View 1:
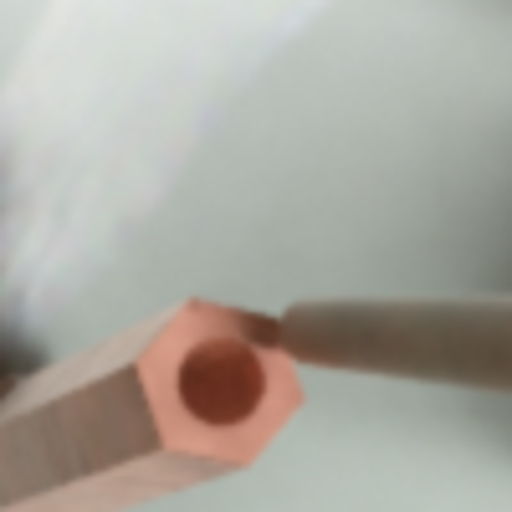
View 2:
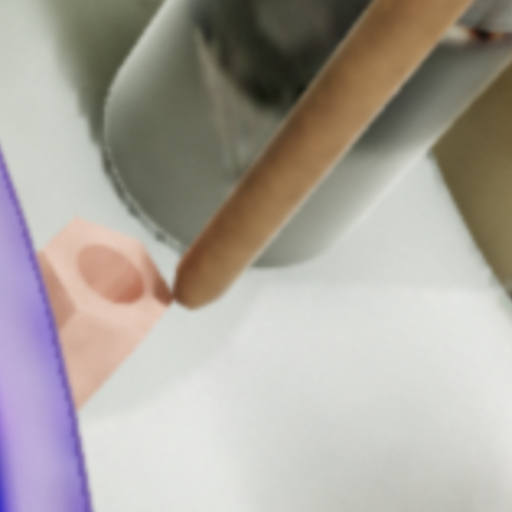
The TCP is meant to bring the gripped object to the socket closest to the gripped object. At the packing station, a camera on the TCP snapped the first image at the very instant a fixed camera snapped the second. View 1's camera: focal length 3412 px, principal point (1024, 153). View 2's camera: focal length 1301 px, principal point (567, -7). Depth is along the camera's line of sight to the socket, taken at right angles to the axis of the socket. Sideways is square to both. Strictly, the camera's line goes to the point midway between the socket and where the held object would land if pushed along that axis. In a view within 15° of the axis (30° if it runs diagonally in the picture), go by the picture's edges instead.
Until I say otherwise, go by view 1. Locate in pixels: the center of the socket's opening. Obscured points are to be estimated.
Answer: (221, 381)
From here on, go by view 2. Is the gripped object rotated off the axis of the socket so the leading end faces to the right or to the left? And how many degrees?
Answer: right, 3 deg
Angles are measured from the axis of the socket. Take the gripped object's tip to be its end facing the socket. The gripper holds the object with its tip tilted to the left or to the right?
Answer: The tip is tilted to the right.
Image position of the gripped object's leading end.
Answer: (188, 295)
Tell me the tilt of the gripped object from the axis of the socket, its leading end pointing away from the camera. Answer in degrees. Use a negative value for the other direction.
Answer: 8
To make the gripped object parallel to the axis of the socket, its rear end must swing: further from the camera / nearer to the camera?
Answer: further
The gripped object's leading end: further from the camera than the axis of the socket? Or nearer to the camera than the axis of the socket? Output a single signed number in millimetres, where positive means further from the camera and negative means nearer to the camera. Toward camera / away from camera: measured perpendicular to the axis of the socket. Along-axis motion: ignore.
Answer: 1
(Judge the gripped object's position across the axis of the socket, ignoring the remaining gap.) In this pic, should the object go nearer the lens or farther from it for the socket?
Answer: Nearer
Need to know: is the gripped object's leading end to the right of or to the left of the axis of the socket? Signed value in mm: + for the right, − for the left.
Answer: 5
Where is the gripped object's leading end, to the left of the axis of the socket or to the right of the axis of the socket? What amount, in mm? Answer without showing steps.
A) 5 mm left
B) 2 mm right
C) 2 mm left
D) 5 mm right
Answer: D
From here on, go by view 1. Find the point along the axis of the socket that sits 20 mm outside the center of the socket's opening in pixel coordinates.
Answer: (333, 336)
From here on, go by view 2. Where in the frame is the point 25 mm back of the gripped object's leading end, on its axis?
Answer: (385, 47)
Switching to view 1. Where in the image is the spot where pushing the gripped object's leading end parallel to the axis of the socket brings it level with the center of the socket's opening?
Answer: (292, 334)
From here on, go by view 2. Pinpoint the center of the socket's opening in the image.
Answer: (111, 273)
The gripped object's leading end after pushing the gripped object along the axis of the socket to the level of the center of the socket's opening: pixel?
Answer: (174, 310)
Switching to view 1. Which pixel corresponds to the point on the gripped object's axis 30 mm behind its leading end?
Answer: (480, 342)
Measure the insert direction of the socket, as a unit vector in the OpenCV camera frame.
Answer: [-0.50, 0.18, 0.85]
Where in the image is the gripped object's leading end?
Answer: (301, 330)
